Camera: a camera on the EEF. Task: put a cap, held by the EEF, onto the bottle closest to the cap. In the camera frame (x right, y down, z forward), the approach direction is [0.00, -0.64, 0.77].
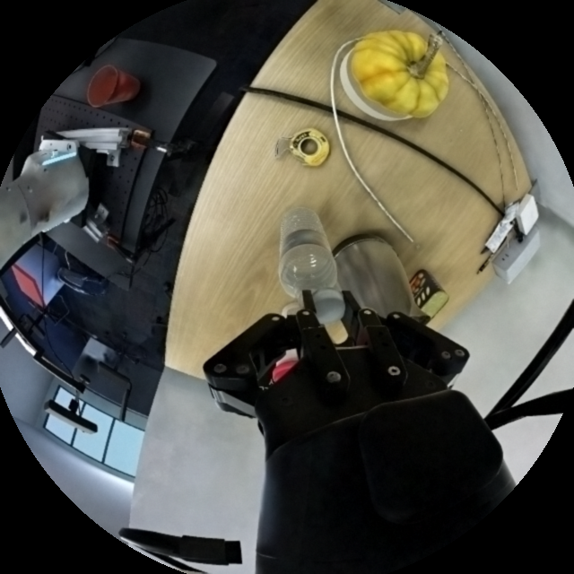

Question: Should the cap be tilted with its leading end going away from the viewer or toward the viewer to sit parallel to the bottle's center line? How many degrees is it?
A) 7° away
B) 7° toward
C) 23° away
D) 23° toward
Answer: B
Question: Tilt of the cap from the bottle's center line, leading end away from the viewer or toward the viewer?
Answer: Away
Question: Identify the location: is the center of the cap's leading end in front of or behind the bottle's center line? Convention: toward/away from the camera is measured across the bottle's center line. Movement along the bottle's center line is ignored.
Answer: In front
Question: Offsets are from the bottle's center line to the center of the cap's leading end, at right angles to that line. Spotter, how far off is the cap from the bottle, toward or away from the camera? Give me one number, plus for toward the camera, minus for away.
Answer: +16 mm
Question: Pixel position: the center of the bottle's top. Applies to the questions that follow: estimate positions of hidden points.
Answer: (311, 299)
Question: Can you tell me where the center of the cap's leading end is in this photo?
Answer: (326, 302)
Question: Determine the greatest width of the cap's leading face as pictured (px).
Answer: 36
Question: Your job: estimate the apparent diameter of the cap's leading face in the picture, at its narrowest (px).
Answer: 29
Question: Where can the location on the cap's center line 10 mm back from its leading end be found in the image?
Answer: (328, 310)
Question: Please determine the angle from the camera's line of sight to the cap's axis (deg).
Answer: 38
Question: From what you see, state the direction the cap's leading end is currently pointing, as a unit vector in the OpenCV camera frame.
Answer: [0.02, -0.53, 0.85]
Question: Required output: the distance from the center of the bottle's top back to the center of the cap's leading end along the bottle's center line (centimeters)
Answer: 2.3
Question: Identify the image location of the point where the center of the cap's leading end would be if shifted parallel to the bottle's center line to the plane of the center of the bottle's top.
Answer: (322, 284)
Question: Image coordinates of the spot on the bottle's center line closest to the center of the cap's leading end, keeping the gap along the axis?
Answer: (313, 317)
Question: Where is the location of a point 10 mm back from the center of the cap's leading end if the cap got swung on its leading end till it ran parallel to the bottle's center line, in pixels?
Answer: (328, 311)
